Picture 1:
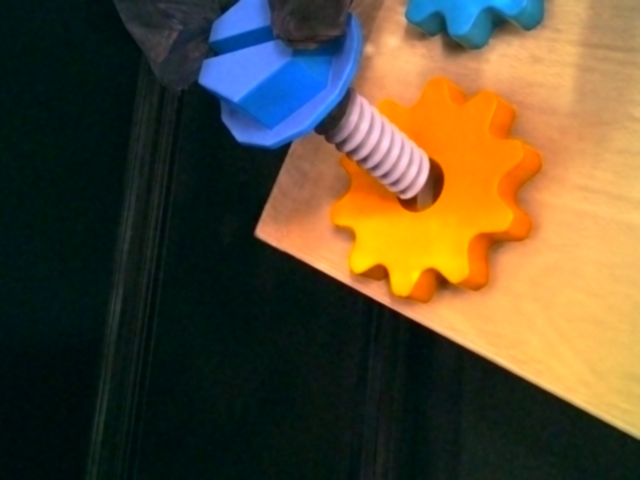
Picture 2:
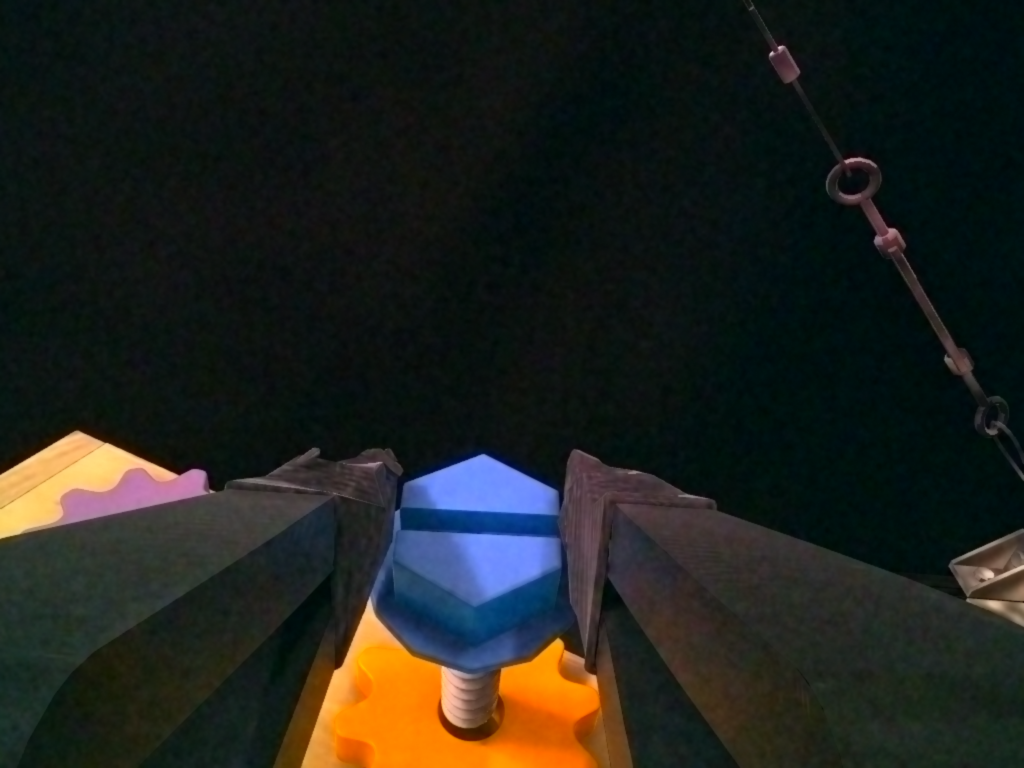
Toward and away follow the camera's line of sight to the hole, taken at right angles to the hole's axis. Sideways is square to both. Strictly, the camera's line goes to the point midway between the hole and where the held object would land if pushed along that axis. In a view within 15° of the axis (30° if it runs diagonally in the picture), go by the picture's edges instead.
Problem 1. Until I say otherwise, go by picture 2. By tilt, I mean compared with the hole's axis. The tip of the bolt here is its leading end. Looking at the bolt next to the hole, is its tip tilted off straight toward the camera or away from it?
Its tip is tilted off away from the camera.
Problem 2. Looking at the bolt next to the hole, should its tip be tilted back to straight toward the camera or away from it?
Its tip should be tilted back toward the camera.
